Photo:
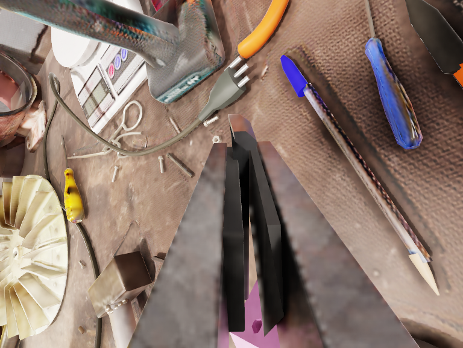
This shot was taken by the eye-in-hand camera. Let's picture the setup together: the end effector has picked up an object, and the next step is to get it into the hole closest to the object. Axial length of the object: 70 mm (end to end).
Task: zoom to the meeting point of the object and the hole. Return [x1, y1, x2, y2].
[200, 230, 310, 340]
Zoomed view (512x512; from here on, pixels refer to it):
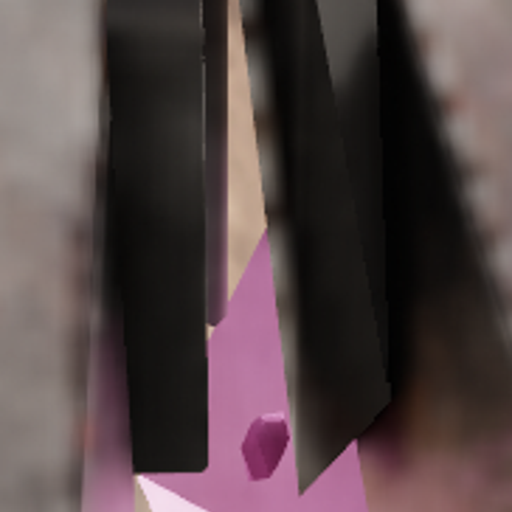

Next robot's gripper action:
Tilt the object's back end 9.7° left, pivoting on its leading end. Move the object 0.7 mm closer to the camera. Then guide it straight in.

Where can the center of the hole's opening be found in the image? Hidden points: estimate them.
(264, 444)

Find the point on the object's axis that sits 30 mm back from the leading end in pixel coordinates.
(204, 36)

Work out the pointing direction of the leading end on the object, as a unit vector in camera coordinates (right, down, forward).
[0.06, 0.88, 0.47]

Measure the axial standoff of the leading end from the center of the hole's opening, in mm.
17.6 mm

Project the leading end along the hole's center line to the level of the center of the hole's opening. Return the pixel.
(259, 438)
